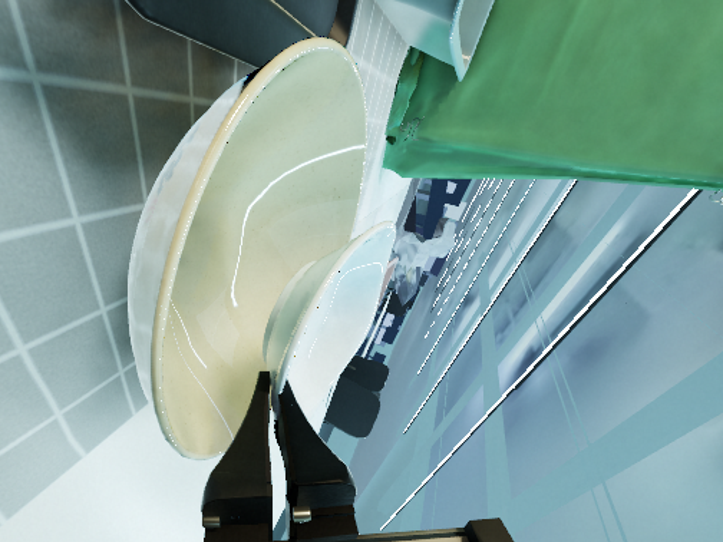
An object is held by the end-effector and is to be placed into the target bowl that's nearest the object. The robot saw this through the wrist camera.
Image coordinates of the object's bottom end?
(297, 316)
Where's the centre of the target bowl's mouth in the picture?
(295, 292)
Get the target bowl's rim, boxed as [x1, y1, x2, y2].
[164, 52, 365, 455]
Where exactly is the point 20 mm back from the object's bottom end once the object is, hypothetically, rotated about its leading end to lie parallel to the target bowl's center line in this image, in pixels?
(326, 328)
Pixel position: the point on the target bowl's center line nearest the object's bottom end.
(302, 295)
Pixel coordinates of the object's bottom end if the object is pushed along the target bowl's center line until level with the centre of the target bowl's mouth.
(291, 313)
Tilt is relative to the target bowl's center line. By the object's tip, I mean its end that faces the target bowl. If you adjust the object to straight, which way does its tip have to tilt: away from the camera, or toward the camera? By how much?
Toward the camera, 6.7 degrees
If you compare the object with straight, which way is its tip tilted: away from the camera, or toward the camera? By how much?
Away from the camera, 6.7 degrees
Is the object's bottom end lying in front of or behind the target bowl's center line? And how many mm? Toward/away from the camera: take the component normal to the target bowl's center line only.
Can't tell exactly from this view: somewhere between 1.0 mm behind and 14.0 mm behind. I'd look again from closer, or from another side.
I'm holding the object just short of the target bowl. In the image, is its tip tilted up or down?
Up
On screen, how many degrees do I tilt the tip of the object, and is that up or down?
3.5°, down
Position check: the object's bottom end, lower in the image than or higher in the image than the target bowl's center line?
Lower
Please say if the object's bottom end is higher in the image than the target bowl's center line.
No
